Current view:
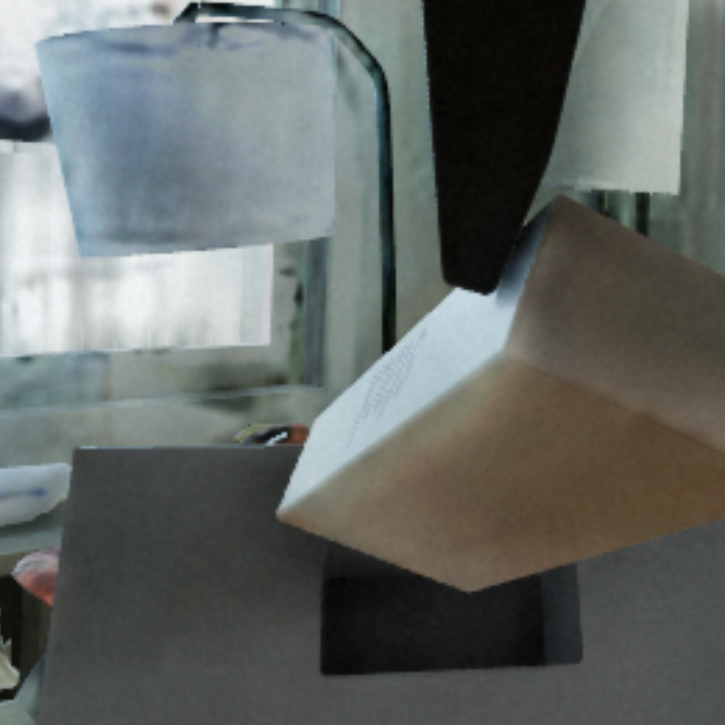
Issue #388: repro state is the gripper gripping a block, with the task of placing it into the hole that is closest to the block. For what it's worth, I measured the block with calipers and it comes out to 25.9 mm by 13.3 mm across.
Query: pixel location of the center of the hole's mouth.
x=453, y=590
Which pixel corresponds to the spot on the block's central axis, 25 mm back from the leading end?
x=459, y=469
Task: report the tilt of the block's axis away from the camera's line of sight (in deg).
18.2
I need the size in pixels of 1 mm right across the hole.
8.1
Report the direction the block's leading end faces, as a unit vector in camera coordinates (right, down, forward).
[-0.44, 0.33, 0.84]
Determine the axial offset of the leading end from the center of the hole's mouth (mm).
4.4
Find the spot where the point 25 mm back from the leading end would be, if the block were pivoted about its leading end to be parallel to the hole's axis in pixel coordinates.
x=407, y=429
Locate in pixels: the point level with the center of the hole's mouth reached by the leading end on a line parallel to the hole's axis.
x=391, y=517
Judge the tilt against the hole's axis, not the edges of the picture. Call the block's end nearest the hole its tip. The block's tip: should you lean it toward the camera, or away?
toward
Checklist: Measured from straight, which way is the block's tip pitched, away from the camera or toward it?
The tip is pitched 6.1° away from the camera.
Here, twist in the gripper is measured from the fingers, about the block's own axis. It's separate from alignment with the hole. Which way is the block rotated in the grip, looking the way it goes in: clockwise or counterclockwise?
clockwise
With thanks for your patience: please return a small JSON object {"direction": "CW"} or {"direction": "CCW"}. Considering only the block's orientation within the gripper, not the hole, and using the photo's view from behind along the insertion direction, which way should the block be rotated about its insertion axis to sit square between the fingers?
{"direction": "CCW"}
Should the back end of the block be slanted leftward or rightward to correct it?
It should be slanted leftward.
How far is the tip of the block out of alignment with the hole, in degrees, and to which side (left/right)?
14.9 degrees, left
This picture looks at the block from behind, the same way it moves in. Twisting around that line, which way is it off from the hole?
Clockwise.
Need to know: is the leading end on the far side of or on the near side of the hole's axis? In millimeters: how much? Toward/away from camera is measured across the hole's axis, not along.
7.1 mm to the far side
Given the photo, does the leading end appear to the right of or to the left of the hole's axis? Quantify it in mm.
9.9 mm left
